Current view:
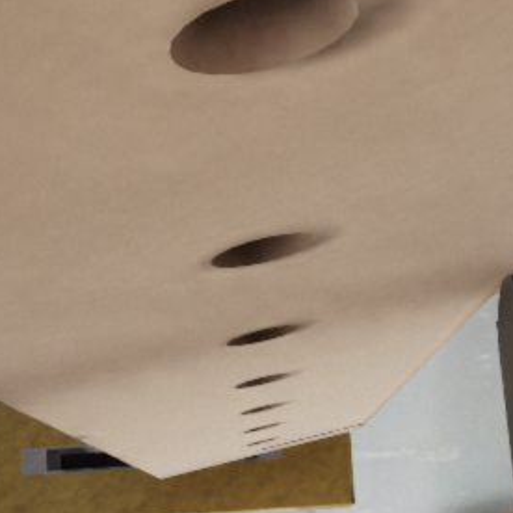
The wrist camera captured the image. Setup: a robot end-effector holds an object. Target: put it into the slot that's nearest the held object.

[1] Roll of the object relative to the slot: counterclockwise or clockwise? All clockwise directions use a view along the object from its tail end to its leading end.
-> counterclockwise

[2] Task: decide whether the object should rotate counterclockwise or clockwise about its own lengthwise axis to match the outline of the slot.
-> clockwise

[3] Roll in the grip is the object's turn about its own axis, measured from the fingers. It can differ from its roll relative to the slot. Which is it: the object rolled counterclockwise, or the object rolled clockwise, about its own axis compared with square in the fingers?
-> counterclockwise

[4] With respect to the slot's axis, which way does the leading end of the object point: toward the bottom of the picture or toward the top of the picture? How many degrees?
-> 0°

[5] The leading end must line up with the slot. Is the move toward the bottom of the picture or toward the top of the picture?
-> down

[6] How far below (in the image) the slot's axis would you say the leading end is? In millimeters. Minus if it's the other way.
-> -1

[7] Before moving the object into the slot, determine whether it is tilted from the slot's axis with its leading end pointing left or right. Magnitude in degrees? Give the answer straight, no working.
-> 1° left

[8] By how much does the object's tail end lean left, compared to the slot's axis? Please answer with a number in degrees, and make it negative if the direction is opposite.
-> -1

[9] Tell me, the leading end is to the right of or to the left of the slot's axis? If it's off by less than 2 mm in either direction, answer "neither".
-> right

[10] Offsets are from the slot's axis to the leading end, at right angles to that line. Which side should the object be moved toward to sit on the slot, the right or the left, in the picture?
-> left
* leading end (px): (259, 444)
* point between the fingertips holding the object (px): (252, 299)
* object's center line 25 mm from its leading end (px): (258, 433)
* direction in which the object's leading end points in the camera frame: [-0.07, 0.14, 0.99]
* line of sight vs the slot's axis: 8°
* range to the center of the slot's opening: 20.3 cm

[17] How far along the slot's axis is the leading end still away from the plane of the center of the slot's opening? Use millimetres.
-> Hard to tell when looking along the axis: roughly 0 to 4 mm. A look from the side would help.
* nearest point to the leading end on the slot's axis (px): (152, 453)
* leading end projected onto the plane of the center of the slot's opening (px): (259, 445)
